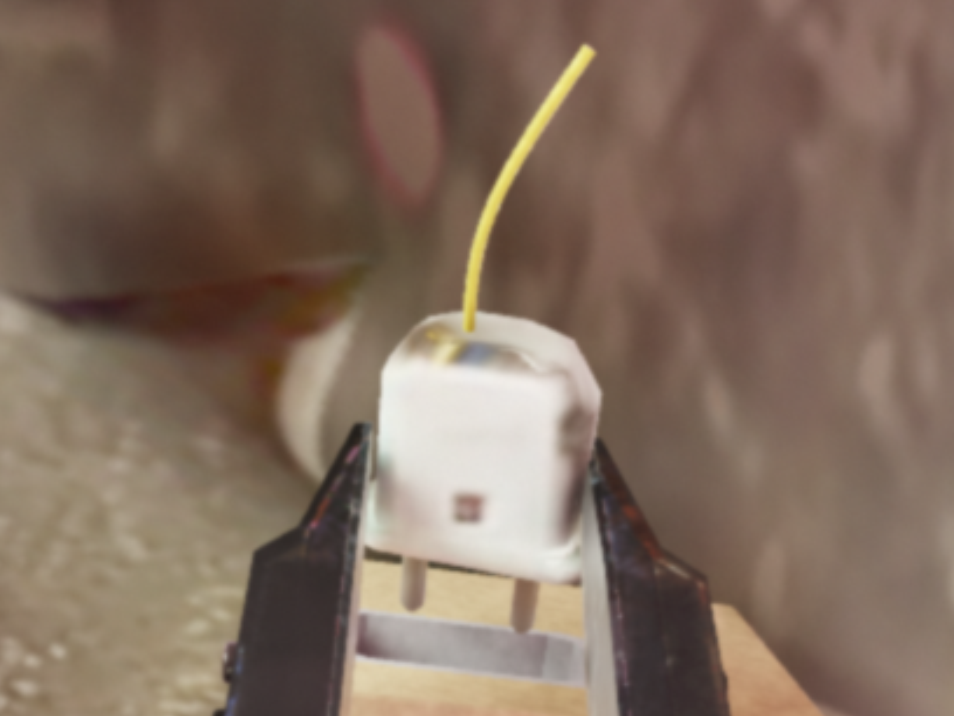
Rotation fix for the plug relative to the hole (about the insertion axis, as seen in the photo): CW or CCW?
CCW
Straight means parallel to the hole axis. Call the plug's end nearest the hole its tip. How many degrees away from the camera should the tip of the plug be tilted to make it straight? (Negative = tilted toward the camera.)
-24°
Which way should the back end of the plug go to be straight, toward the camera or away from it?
Away from the camera, by 24°.
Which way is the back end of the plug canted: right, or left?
It's canted left.
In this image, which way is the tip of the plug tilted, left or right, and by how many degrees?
Right, 2 degrees
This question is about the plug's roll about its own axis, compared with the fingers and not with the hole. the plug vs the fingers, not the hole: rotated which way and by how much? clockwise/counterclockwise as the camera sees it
clockwise, 11°
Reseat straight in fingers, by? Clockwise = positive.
-11°
